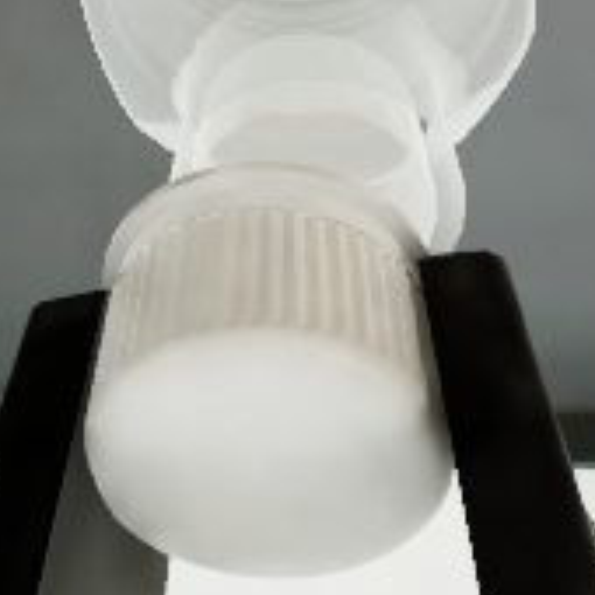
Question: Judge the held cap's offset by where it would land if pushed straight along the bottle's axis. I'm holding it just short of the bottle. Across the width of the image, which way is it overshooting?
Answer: To the left.
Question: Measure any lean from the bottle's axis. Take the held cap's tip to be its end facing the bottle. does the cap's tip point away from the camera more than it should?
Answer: no
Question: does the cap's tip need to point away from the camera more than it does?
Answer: yes
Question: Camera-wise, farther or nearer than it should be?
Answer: Farther
